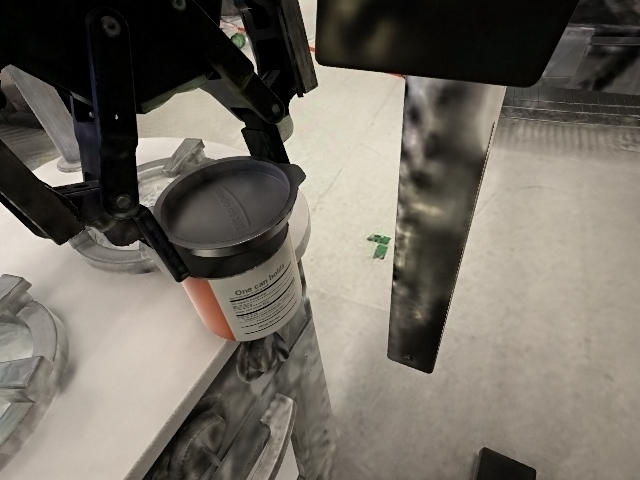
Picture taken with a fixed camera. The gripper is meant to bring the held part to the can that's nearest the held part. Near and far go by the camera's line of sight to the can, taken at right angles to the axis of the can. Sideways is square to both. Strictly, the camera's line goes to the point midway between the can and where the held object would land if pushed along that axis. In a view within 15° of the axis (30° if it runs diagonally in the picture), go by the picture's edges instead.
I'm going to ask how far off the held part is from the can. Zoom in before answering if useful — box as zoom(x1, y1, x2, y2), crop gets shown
zoom(90, 130, 330, 370)
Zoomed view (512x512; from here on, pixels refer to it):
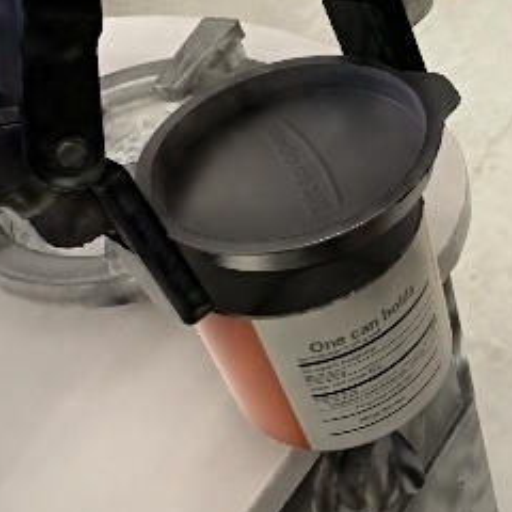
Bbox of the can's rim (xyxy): [168, 141, 418, 316]
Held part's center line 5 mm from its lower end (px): [293, 152]
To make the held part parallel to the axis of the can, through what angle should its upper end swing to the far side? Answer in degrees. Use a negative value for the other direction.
1
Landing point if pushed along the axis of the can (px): [323, 238]
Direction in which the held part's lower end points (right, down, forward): [0.10, 0.70, 0.71]
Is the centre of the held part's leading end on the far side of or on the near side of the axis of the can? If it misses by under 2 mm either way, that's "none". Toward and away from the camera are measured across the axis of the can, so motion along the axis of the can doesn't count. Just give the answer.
Near side
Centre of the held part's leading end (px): [299, 169]
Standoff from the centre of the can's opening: 21.3 mm
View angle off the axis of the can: 50°
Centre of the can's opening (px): [294, 219]
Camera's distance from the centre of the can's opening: 20.9 cm
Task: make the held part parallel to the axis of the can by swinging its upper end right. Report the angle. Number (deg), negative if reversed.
0
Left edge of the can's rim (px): [168, 262]
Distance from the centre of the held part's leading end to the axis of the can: 10.9 mm
